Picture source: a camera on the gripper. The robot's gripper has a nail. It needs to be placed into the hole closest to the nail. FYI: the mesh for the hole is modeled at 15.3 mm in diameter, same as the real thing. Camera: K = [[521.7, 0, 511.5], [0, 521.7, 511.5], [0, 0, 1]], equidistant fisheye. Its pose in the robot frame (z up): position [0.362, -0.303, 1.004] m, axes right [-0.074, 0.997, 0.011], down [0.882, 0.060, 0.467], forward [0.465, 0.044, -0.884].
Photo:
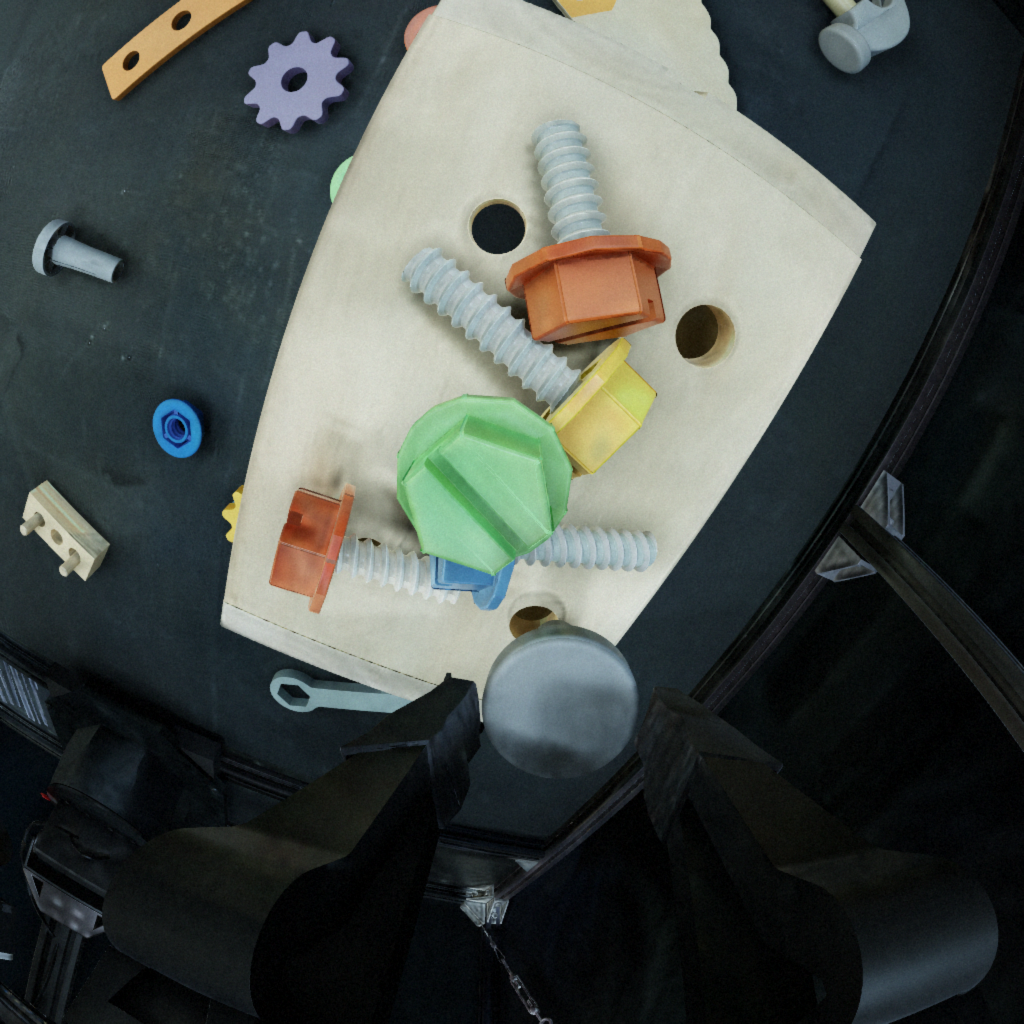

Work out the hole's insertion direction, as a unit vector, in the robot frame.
[0.00, 0.00, -1.00]
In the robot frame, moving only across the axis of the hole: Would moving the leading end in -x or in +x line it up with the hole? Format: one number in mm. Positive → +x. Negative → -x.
-0.3
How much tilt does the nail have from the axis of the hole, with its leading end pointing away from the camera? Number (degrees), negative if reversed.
27
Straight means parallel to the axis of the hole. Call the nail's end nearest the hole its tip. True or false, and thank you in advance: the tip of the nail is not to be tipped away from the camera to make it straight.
True
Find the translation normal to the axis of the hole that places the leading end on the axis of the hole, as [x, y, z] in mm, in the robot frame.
[-0.3, -6.3, 0.0]
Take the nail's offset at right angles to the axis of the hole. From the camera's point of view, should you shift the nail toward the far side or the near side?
The near side
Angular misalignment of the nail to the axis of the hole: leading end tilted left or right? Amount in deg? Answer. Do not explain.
right, 1 deg
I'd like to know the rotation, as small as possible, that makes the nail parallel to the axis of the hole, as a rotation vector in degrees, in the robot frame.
[-6, 26, 0]
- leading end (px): (555, 641)
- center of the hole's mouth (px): (534, 625)
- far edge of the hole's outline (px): (536, 643)
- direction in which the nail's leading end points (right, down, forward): [0.06, -0.02, 1.00]
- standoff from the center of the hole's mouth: 7.0 mm
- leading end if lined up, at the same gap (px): (535, 640)
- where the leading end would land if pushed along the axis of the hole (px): (554, 626)
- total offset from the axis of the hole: 6.3 mm
